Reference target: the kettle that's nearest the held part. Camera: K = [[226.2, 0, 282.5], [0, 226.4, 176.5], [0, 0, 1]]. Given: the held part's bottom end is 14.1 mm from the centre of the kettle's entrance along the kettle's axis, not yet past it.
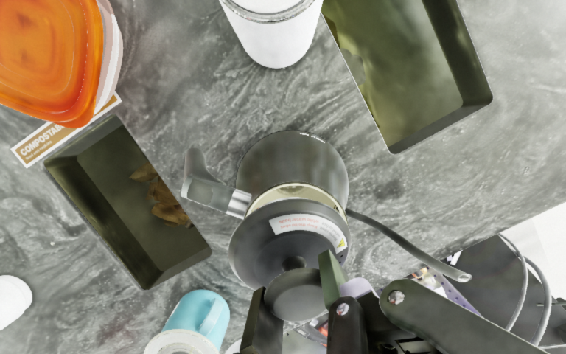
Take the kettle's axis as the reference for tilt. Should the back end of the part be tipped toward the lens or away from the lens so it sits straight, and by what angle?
Toward the lens, 16°
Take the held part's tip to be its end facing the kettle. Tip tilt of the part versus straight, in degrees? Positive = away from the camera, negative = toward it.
-16°
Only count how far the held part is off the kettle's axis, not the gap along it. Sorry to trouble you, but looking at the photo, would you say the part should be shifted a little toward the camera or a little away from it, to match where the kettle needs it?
away
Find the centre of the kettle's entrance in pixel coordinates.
[295, 233]
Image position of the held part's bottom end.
[288, 238]
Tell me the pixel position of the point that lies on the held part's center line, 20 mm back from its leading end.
[293, 261]
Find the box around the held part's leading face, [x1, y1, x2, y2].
[237, 196, 336, 272]
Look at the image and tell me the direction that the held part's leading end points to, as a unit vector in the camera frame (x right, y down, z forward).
[-0.13, -0.46, 0.88]
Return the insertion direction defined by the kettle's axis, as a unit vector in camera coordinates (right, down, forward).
[0.02, -0.21, 0.98]
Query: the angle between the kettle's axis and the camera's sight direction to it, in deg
26
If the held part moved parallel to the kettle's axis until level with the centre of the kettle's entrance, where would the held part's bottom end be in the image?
[288, 229]
